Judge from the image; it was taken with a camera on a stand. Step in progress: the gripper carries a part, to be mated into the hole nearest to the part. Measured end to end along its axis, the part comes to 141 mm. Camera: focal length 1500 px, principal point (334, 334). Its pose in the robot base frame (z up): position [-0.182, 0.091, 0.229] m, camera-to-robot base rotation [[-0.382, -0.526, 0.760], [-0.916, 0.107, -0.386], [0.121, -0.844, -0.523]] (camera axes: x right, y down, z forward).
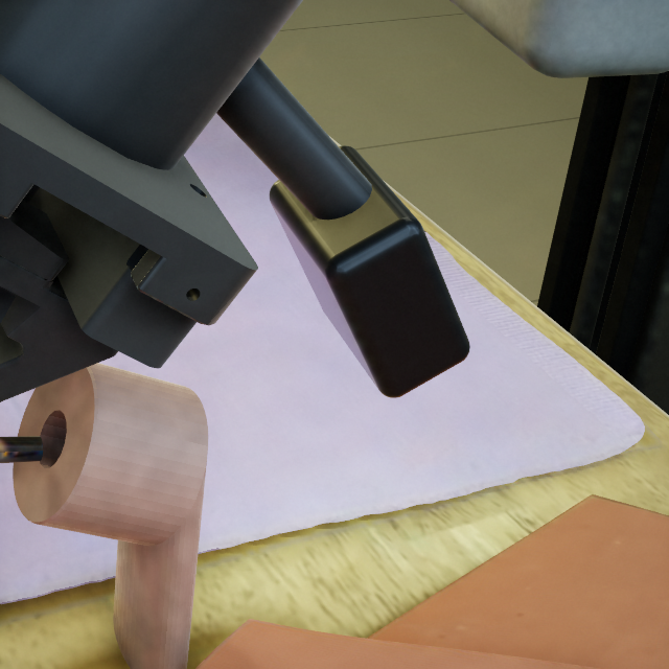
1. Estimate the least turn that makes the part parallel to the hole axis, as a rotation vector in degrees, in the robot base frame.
[16, 0, 1]
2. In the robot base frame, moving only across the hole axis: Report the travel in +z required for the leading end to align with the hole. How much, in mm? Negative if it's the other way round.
+2
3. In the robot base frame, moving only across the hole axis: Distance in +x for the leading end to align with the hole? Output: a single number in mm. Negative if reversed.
+2
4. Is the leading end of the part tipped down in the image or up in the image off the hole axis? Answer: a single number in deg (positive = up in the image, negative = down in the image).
+13.4
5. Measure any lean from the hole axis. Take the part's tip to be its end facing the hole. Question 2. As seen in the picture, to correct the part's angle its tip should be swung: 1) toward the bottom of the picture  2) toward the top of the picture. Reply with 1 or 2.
1
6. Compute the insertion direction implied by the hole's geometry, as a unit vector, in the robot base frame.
[0.00, -0.91, -0.41]
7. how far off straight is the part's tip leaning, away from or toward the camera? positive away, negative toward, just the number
-8.9°
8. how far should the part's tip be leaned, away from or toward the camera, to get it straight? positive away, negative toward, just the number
+8.9°
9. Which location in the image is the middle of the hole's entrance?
(52, 439)
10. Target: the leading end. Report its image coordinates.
(39, 448)
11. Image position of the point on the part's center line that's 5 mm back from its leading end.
(17, 449)
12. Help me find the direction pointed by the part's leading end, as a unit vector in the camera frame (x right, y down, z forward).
[0.89, 0.02, 0.45]
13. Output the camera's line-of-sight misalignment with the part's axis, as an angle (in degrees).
74.5
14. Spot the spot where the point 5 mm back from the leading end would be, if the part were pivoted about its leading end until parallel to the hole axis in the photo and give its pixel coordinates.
(19, 444)
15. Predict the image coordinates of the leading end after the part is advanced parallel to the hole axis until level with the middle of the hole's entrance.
(50, 451)
